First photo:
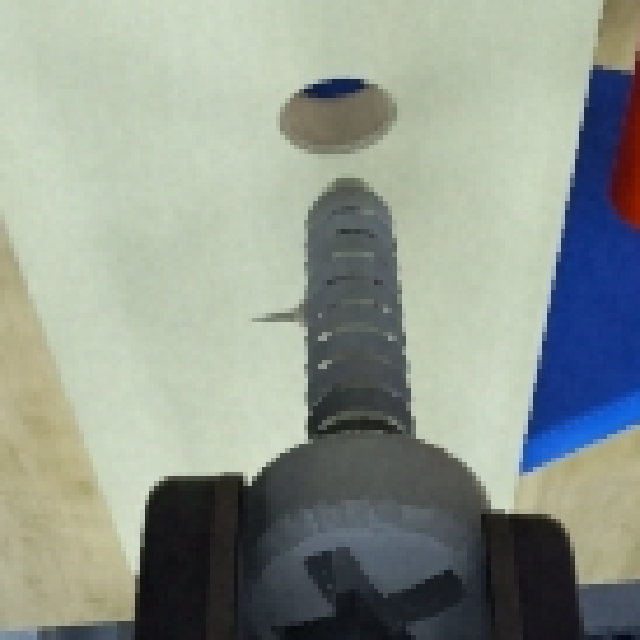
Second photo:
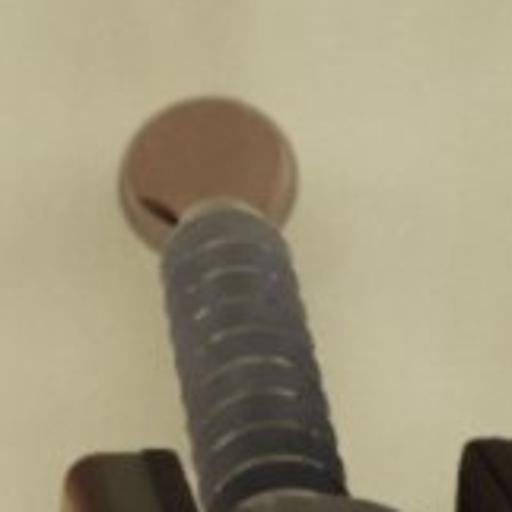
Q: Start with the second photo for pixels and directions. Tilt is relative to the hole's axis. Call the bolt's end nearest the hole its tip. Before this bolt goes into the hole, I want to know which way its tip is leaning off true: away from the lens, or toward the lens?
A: Toward the lens

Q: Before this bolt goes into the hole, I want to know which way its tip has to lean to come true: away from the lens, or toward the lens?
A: Away from the lens
